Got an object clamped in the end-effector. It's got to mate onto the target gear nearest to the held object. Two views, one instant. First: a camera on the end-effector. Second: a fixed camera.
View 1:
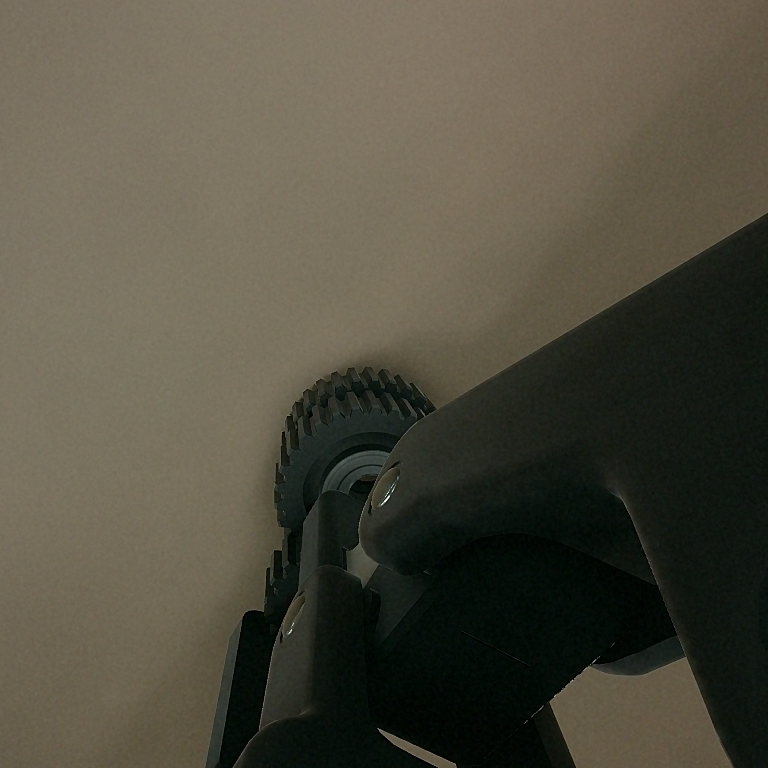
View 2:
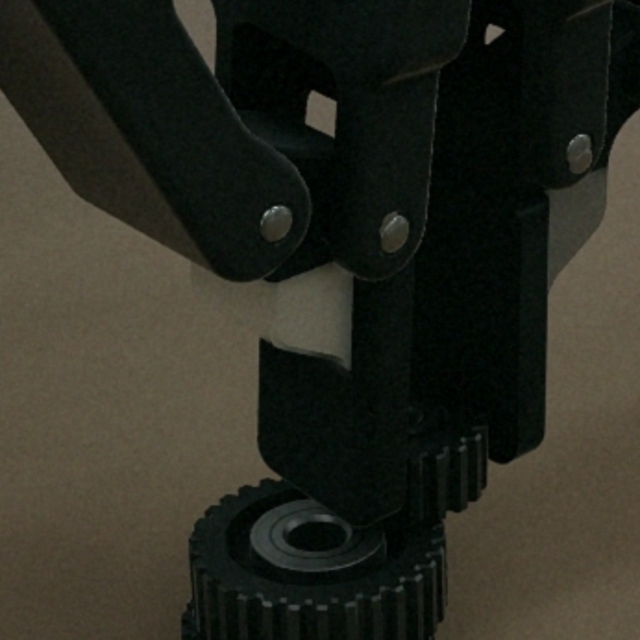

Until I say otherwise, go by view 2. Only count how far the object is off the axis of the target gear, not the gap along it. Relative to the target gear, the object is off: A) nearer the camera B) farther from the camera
B
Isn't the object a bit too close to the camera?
No
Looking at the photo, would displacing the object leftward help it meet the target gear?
Yes
